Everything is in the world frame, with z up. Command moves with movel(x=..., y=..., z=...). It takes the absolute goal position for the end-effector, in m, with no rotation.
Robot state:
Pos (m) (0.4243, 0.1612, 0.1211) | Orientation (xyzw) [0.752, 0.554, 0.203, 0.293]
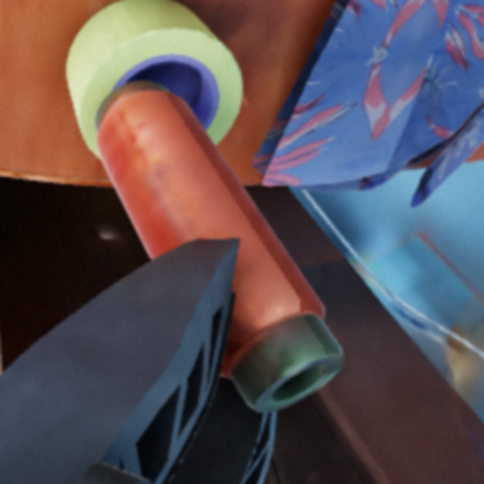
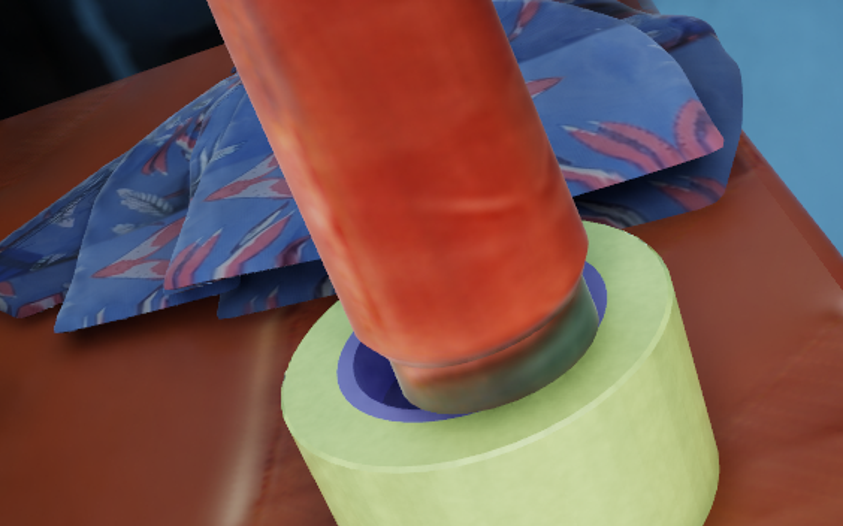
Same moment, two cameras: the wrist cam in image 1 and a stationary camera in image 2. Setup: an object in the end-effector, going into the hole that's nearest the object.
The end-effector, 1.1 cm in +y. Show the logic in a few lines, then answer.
Now at (0.4243, 0.1612, 0.1211)
Move by (0.0000, 0.0110, 0.0000)
x: 0.4243 + 0.0000 = 0.4243
y: 0.1612 + 0.0110 = 0.1722
z: 0.1211 + 0.0000 = 0.1211
Final answer: movel(x=0.4243, y=0.1722, z=0.1211)
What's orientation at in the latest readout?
[0.752, 0.554, 0.203, 0.293]
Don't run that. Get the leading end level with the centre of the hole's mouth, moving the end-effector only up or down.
movel(x=0.4243, y=0.1612, z=0.1193)
